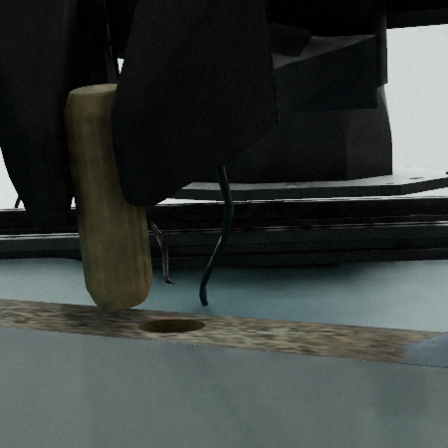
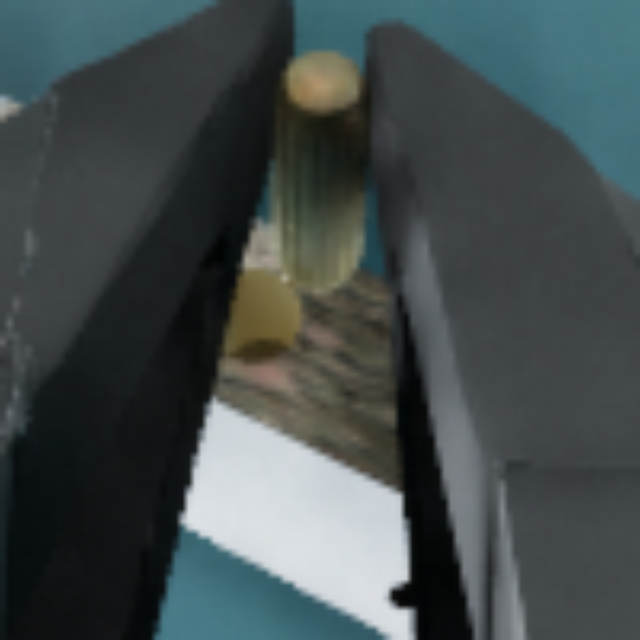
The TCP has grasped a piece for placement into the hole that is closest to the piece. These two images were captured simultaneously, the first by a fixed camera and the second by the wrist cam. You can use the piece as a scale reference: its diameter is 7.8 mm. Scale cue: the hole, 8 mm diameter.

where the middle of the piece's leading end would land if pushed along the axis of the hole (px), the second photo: [318, 277]
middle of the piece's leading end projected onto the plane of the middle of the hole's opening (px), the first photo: [122, 333]

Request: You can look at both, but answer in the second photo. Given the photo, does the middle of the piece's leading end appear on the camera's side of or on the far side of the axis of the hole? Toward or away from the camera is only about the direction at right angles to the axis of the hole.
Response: far side
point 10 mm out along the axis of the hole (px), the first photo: [169, 242]
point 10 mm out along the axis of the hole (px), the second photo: [247, 271]
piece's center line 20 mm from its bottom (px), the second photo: [322, 116]
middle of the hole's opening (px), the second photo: [254, 315]

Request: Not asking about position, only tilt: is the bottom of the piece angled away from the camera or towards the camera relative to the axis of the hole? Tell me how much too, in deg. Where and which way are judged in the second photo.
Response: towards, 11°
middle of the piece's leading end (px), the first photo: [121, 300]
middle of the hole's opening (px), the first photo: [171, 326]
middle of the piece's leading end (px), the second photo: [316, 260]
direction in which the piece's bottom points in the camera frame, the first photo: [0.10, 0.97, 0.21]

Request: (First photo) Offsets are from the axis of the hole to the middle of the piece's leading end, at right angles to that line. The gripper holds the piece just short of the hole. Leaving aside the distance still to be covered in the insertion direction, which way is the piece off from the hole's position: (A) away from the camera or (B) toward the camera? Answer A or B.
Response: B

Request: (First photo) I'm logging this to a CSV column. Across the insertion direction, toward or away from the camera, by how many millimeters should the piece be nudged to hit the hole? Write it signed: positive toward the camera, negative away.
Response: -2.7
